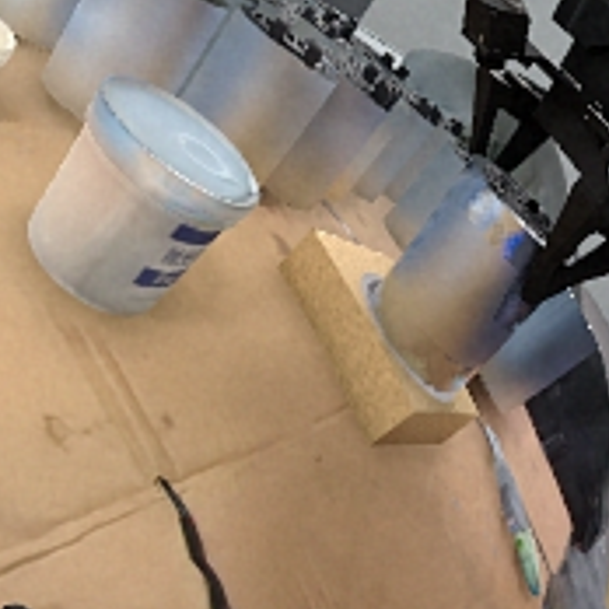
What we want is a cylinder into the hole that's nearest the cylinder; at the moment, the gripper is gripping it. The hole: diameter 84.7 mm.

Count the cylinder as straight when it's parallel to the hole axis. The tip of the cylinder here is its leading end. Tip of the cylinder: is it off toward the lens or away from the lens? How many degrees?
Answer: Away from the lens, 7°
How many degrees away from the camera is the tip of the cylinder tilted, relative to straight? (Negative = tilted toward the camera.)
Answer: 7°
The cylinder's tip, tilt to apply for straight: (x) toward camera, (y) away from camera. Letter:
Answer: x
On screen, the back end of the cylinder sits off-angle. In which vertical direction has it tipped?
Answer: Up
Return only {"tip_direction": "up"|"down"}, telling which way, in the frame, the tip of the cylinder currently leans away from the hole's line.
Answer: {"tip_direction": "down"}
